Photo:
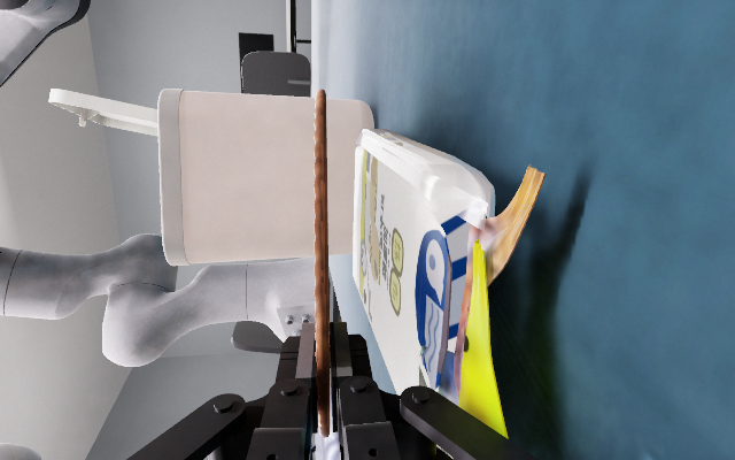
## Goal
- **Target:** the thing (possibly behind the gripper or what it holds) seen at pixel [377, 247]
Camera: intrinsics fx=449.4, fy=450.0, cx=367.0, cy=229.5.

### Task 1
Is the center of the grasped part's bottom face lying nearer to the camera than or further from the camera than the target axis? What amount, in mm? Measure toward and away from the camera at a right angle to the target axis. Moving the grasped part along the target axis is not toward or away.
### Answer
Can't tell exactly from this view: somewhere between 10.0 mm nearer and 3.0 mm further. I'd look again from closer, or from another side.

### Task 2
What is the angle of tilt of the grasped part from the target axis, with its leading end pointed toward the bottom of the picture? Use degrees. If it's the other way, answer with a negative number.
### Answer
1

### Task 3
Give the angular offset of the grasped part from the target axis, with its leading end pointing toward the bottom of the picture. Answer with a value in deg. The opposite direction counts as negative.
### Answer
1

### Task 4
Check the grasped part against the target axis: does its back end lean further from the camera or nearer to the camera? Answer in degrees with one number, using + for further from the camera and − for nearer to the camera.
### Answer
5

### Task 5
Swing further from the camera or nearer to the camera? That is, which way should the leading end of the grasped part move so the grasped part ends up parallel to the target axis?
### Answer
further
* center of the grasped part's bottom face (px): [328, 259]
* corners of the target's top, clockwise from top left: [355, 129], [439, 181], [416, 454], [351, 275]
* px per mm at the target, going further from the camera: 0.4
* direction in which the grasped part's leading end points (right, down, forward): [1.00, -0.01, 0.09]
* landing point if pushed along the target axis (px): [380, 258]
